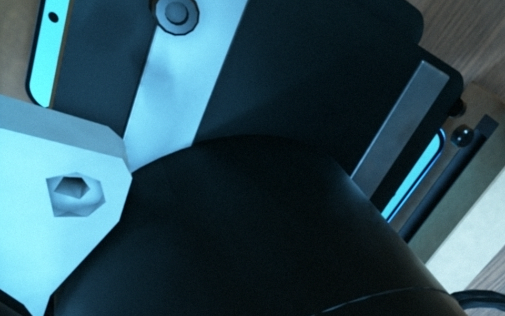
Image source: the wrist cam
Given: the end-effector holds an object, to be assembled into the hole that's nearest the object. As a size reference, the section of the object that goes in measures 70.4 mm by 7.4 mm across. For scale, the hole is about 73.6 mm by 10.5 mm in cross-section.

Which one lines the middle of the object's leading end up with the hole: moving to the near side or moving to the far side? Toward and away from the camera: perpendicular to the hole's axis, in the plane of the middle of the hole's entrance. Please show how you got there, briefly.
Leading end at (400,202), hole at (422,212)
Gap along the axis ≈ 3.8 mm
Pushed straight in, it lands at (407,205)
Its miss has a component of 15.8 px to the far side
Scale that way ≈ 1.12 px/mm
Offset = 15.8 / 1.12 = 14.1 mm
Answer: Near side
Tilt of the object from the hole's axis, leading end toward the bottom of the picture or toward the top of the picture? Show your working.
Leading end at (400,202)
50 mm back along its center line: (297,145)
If it were straight, that would be at (294,152)
The difference has a component of 7.6 px toward the top of the picture
At about 2.53 px/mm, that's 7.6 / 2.53 = 3.0 mm
Its rear end leans asin(3.0 / 50) = 3° that way, so its leading end points toward the bottom of the picture
Answer: Down
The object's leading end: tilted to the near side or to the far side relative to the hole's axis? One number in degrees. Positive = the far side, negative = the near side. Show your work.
If it were straight, the object would be seen about 65° from end-on
It's seen about 68° from end-on
Its rear end leans 68 - 65 = 3° to the far side, so its leading end points to the near side
Answer: -3
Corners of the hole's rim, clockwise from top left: (475,128), (487,138), (376,284), (372,268)
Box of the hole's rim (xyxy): [372, 128, 487, 284]
